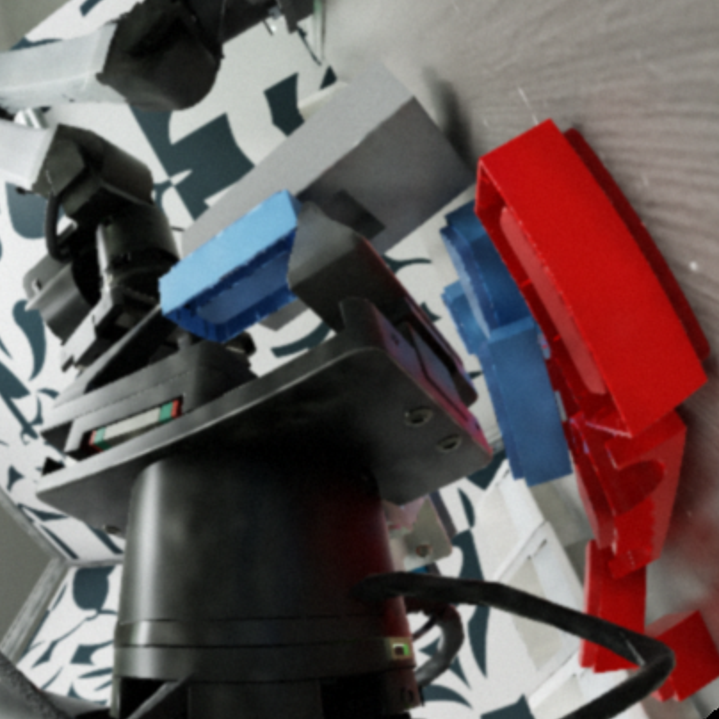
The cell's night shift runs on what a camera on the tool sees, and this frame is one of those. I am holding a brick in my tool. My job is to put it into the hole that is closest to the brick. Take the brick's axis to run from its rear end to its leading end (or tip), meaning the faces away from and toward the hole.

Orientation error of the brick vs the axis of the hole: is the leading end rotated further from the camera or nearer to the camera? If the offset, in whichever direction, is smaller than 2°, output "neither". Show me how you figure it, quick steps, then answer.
If it were straight, the brick would be seen about 45° from end-on
It's seen about 45° from end-on
Its rear end leans 45 - 45 = 0°
So: neither

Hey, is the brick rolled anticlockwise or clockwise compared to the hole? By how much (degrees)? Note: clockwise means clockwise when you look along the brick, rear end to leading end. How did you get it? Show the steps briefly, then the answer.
Across its leading end, its midline runs from (189, 283) to (301, 206)
Matched to the hole, that would run from (195, 286) to (296, 202)
So it's rolled about 6° clockwise
So: clockwise, 6°

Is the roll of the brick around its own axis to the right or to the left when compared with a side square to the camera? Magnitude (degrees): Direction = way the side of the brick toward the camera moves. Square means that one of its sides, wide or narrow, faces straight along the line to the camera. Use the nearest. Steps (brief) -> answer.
Across its leading end, its midline runs from (189, 283) to (301, 206)
Square to the camera, that would run from (171, 261) to (313, 232)
So it's rolled about 31° to the left
So: left, 31°

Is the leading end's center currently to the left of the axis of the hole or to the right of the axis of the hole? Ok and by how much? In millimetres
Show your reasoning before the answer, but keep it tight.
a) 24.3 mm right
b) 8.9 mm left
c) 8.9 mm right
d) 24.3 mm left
Leading end at (242, 247), hole at (305, 255)
Gap along the axis ≈ 0.7 mm
Pushed straight in, it lands at (242, 246)
Its miss has a component of 58.9 px to the left
Scale that way ≈ 2.42 px/mm
Offset = 58.9 / 2.42 = 24.3 mm
So: d

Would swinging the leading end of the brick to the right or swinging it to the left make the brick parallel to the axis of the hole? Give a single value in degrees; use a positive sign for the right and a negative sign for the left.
1

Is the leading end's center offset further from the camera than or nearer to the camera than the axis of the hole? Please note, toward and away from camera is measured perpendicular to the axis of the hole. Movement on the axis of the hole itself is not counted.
nearer

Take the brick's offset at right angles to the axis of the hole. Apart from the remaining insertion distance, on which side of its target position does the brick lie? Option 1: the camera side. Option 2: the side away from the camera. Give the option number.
1

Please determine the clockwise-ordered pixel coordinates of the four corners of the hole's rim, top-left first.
(224, 282), (341, 187), (386, 227), (276, 310)

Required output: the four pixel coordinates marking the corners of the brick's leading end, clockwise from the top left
(167, 269), (281, 187), (319, 224), (210, 296)

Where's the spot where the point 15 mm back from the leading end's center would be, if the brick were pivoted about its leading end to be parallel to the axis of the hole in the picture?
(247, 274)

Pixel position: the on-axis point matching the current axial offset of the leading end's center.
(306, 257)
